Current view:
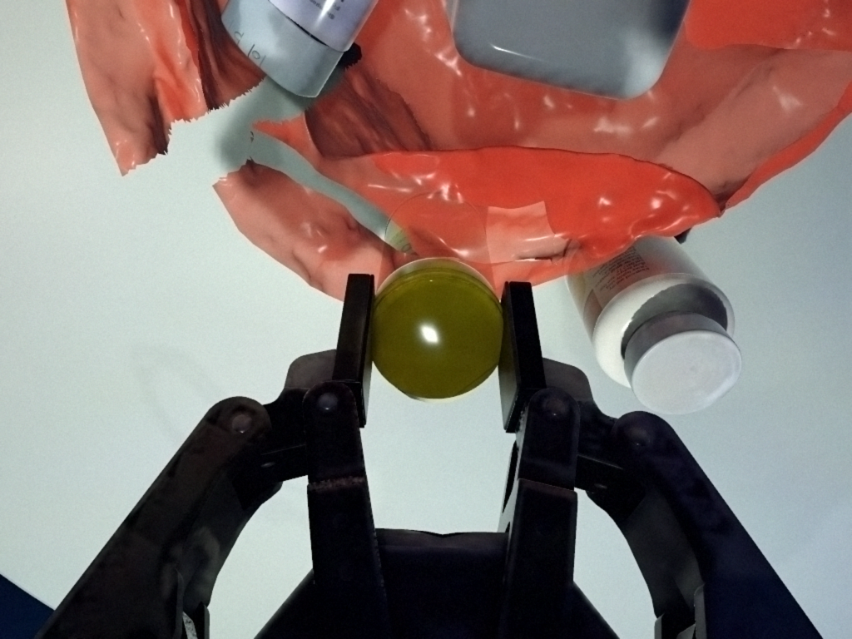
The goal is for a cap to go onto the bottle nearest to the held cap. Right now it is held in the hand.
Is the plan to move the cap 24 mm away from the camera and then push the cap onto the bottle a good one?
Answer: Not yet. Tilt the cap's rear end 8 deg away from the camera, pivoting on its leading end. Then make that move, and slide it straight on.
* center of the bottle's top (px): (437, 363)
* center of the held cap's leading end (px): (435, 319)
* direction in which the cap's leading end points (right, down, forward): [-0.01, -0.42, 0.91]
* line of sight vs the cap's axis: 25 deg
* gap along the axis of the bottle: 9 mm
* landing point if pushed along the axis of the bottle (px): (435, 303)
